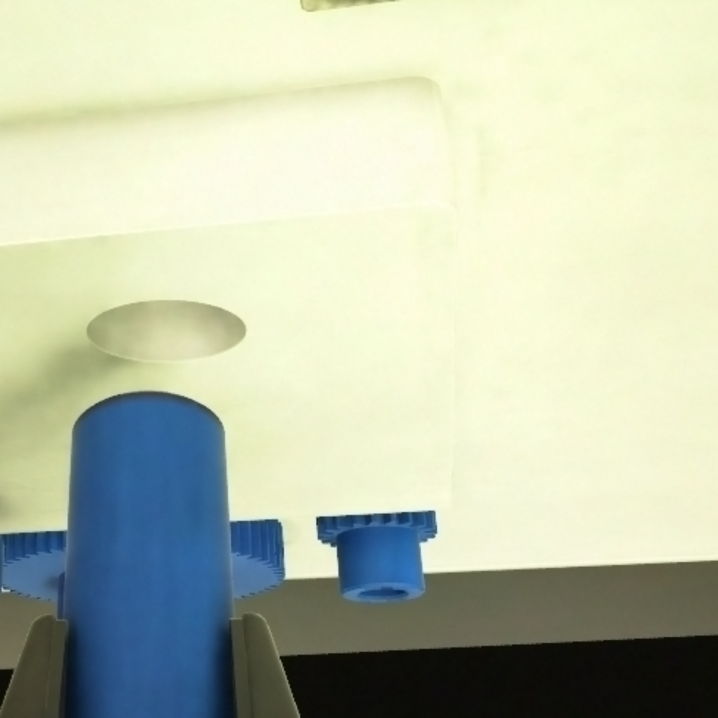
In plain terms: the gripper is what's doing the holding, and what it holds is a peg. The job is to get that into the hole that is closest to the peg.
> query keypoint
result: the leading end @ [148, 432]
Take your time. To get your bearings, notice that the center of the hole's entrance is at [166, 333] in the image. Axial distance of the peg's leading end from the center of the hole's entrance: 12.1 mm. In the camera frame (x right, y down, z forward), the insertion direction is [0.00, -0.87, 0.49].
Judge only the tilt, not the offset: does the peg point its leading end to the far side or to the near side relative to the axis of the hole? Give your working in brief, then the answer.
If it were straight, the peg would be seen about 72° from end-on
It's seen about 56° from end-on
Its back end leans 72 - 56 = 16° to the near side, so its leading end points to the far side
Answer: far side

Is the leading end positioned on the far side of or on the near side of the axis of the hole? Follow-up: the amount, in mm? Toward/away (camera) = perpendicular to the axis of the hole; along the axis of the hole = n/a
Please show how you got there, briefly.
Leading end at [148, 432], hole at [166, 333]
Gap along the axis ≈ 12.1 mm
Pushed straight in, it lands at [148, 323]
Its miss has a component of 10.8 px to the near side
Scale that way ≈ 3.62 px/mm
Offset = 10.8 / 3.62 = 3.0 mm
Answer: 3.0 mm to the near side

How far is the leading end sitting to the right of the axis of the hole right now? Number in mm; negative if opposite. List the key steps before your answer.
Leading end at [148, 432], hole at [166, 333]
Gap along the axis ≈ 12.1 mm
Pushed straight in, it lands at [148, 323]
Its miss has a component of 17.9 px left
Scale that way ≈ 9.22 px/mm
Offset = 17.9 / 9.22 = 1.9 mm
Answer: -1.9
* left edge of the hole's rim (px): [86, 334]
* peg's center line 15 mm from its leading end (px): [148, 568]
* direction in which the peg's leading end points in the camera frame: [0.00, -0.71, 0.71]
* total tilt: 16°
